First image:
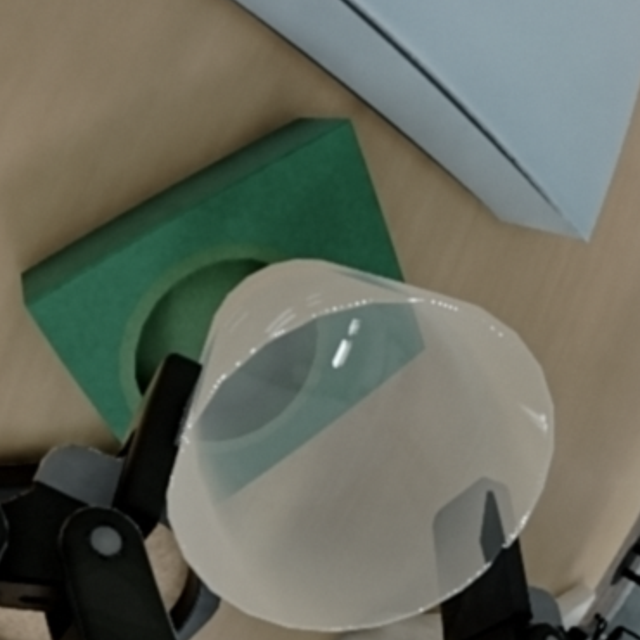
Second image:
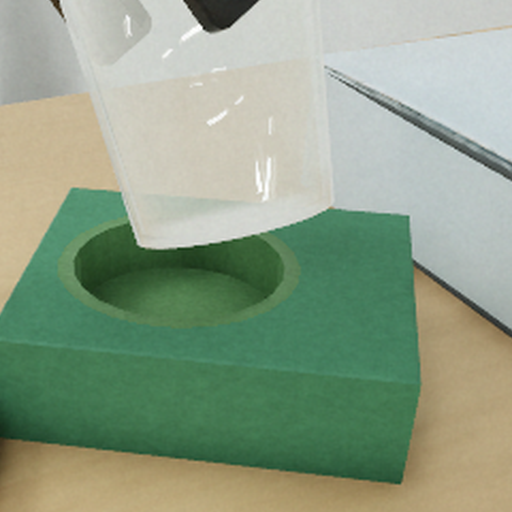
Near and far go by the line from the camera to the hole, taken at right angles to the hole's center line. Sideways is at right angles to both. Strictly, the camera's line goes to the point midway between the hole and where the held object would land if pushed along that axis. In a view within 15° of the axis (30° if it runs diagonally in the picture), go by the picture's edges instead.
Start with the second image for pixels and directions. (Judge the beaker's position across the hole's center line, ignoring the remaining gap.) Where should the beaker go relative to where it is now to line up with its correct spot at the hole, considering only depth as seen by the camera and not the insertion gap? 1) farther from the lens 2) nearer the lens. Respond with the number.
1

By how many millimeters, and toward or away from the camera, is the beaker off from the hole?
5 mm toward the camera.

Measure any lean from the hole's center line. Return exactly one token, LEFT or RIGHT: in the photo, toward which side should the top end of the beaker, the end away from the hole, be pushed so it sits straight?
RIGHT

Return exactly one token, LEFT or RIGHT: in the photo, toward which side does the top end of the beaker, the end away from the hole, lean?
LEFT

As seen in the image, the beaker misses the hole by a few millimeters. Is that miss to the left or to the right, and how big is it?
To the right, 16 mm

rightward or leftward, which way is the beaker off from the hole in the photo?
rightward

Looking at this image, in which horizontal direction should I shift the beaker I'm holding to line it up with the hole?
To the left.

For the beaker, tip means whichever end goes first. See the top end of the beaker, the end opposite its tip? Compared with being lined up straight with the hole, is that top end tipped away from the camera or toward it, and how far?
Away from the camera, 16.7 degrees.
